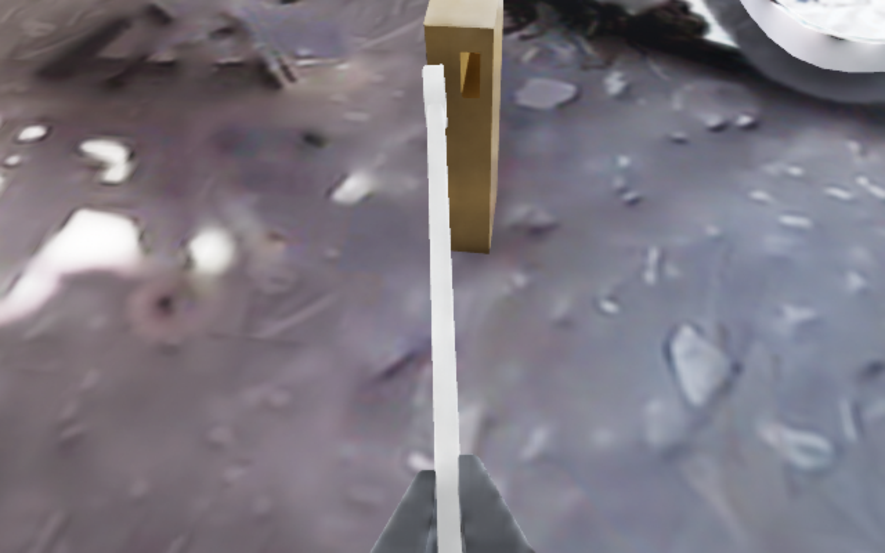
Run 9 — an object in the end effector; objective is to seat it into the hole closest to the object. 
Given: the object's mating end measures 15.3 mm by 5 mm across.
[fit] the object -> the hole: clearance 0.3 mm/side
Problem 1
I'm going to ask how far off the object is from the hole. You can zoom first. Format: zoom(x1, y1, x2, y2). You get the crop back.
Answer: zoom(290, 0, 600, 310)
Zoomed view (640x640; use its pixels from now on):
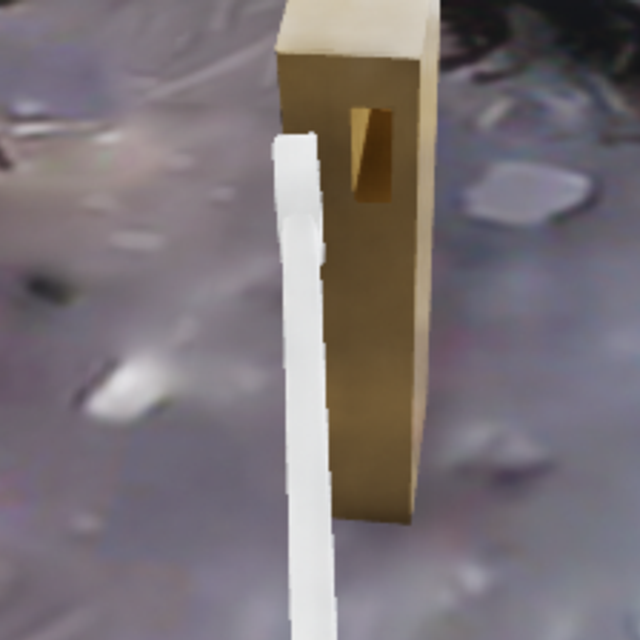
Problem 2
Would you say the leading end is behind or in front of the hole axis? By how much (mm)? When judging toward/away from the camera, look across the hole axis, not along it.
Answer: 10.4 mm in front
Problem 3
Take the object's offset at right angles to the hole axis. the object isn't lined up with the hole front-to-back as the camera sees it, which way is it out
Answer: forward, toward the camera
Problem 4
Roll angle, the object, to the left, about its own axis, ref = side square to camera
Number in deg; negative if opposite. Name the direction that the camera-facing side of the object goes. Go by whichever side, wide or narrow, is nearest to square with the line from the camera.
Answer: 2
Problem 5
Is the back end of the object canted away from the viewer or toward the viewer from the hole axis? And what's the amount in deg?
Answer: 2° toward
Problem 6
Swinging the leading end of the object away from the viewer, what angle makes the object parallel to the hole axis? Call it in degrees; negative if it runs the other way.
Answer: -2
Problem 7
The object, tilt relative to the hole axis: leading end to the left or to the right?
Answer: Left
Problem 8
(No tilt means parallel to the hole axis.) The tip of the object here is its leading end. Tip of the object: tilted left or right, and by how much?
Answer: Left by 10°
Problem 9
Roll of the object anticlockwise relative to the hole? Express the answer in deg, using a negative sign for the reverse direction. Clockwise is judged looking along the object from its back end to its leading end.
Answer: 1
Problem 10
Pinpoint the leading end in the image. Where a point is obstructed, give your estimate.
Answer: [298, 160]
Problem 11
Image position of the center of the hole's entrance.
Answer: [372, 157]
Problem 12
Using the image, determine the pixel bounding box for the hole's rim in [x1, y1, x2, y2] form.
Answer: [350, 107, 392, 203]
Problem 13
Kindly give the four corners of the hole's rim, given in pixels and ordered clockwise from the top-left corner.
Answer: [350, 107], [392, 109], [392, 203], [353, 201]
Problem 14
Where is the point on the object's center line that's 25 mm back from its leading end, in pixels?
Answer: [302, 302]
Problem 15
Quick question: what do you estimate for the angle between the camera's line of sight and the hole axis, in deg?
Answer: 39
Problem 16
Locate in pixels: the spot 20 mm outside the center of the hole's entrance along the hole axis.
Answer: [354, 256]
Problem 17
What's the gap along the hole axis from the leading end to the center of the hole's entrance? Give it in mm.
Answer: 16.5 mm
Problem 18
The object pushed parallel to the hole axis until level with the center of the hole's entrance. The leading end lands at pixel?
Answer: [316, 79]
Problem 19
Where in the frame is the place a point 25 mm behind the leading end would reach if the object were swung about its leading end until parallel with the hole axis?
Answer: [265, 301]
